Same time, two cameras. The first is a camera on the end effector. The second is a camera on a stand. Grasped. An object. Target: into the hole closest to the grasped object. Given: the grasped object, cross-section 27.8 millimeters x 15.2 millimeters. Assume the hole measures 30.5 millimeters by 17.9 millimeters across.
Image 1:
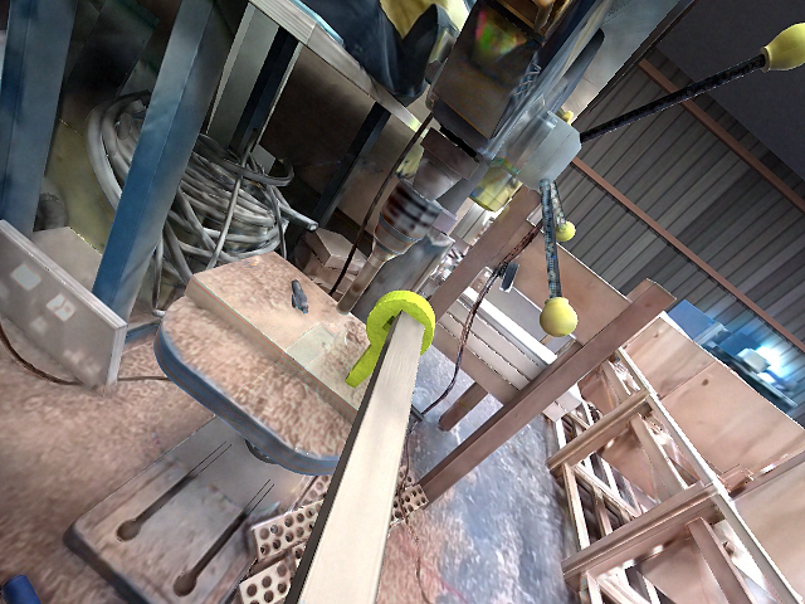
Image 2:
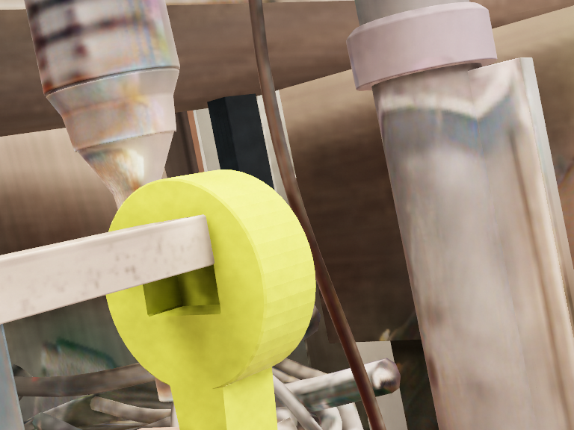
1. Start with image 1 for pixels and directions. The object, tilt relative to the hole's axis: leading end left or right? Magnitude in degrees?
Left, 1°

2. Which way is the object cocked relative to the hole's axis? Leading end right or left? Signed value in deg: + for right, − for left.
-1

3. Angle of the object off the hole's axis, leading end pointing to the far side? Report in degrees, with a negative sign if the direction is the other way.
0

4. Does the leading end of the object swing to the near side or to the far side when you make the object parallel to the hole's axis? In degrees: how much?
0°

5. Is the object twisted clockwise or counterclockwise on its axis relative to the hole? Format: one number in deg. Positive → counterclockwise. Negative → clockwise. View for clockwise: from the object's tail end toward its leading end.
+3

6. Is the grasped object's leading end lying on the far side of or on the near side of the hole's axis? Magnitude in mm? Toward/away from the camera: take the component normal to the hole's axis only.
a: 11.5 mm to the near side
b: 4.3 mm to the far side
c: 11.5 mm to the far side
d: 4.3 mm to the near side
a

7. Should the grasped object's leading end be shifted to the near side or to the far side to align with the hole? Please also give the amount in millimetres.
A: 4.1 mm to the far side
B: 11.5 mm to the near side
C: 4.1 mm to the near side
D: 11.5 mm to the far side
D
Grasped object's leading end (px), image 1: [408, 323]
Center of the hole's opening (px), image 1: [399, 331]
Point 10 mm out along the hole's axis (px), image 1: [397, 335]
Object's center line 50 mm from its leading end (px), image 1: [401, 349]
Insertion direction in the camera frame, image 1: [0.15, -0.36, 0.92]
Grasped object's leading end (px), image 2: [176, 244]
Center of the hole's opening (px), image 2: [179, 286]
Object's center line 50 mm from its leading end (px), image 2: [52, 274]
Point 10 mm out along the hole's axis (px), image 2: [156, 293]
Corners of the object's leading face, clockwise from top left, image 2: [138, 225], [205, 214], [215, 264], [147, 273]
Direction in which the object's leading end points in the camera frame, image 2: [0.58, -0.14, 0.81]
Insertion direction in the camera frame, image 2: [0.59, -0.14, 0.80]
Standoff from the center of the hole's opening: 0.3 mm
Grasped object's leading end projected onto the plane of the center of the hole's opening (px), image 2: [176, 244]
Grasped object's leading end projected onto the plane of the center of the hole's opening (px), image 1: [409, 323]

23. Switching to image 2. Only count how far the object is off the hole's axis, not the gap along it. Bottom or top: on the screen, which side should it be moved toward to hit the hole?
bottom

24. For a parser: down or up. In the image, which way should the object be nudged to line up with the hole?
down
